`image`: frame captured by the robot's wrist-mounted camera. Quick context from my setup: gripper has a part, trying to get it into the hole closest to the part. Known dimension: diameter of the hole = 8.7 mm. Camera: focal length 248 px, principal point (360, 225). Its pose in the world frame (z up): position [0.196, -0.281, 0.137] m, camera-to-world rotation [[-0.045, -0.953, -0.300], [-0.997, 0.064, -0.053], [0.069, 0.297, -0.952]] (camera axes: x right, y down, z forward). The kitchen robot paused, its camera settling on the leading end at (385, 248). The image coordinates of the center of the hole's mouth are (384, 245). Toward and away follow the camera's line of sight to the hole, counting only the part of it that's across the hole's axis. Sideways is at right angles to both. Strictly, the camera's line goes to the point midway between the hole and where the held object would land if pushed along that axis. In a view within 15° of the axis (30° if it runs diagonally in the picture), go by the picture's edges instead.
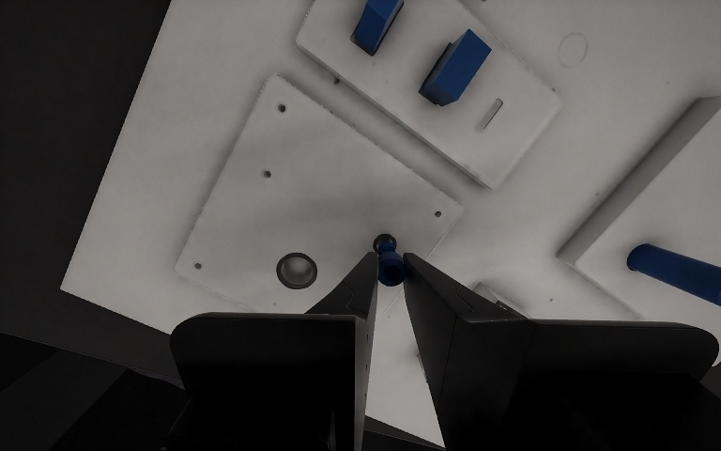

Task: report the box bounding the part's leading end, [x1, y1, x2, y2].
[378, 240, 393, 255]
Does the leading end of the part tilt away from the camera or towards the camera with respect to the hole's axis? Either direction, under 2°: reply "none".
Away
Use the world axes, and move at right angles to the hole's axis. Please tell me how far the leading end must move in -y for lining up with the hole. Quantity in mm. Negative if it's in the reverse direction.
0.0
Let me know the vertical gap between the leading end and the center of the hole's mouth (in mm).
3.2
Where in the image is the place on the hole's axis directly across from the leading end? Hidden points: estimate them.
(385, 247)
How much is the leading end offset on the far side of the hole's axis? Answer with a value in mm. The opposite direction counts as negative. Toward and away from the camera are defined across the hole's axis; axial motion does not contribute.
+0.3
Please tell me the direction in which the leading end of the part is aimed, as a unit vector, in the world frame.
[-0.03, -0.09, -1.00]
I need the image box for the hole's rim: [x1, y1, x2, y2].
[376, 237, 393, 252]
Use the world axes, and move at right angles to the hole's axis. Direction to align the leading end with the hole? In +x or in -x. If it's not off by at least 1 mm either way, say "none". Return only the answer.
none
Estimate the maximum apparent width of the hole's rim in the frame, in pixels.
17
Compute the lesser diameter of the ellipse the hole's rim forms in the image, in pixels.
15
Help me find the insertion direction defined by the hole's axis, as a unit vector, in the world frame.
[0.00, 0.00, -1.00]
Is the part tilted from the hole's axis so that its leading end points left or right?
Right
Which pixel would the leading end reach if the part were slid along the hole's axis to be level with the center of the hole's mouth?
(384, 245)
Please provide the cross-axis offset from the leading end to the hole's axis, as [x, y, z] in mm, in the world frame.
[0.4, 0.0, 0.0]
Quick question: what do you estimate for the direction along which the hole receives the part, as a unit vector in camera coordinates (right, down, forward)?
[-0.07, -0.30, 0.95]
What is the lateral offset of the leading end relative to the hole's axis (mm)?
0.4
